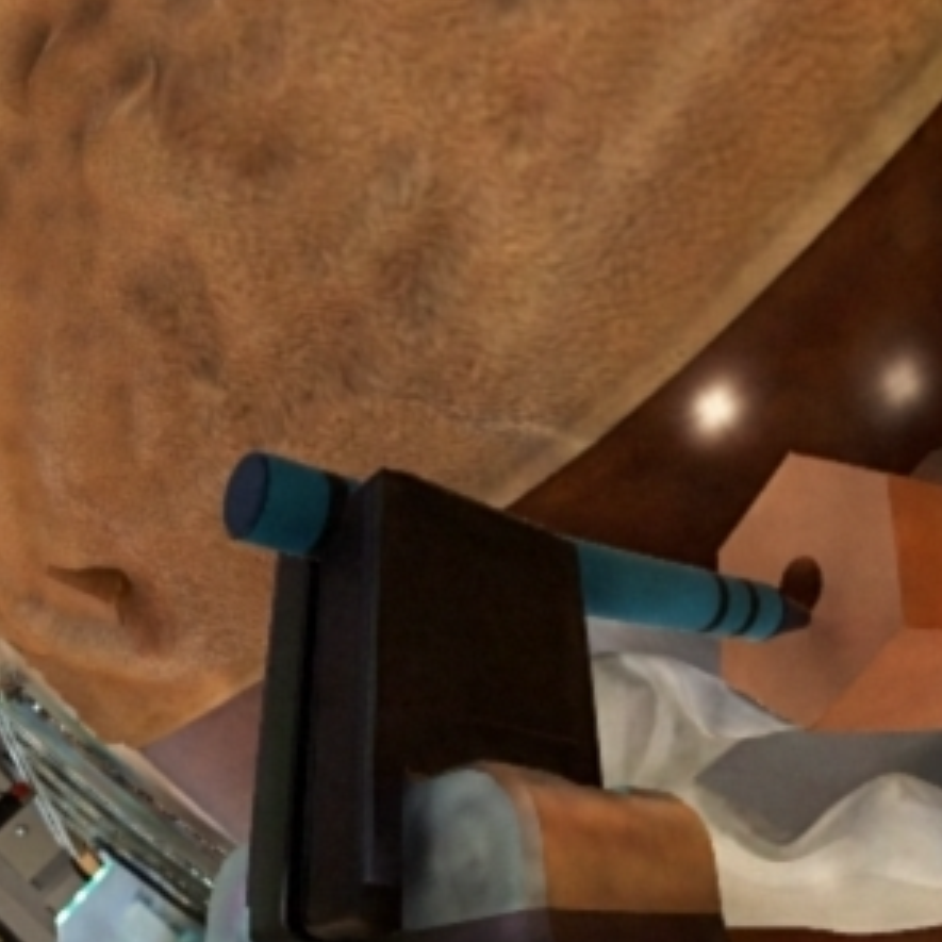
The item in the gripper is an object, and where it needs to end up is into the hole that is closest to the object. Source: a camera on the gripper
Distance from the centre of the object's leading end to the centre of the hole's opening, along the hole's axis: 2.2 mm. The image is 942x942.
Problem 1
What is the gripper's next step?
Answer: Swing the object's tail end 15 degrees away from the camera, pivoting on its leading end. Shift the object 5 mm up in the image and 4 mm away from the camera. Then push it straight in.
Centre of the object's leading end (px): [805, 619]
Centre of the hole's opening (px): [800, 586]
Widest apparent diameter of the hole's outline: 62 px
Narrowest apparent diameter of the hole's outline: 42 px
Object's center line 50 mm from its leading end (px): [555, 572]
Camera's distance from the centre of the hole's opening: 14.1 cm
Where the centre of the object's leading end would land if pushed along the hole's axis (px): [815, 620]
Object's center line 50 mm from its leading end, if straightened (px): [483, 573]
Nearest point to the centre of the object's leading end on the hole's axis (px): [789, 584]
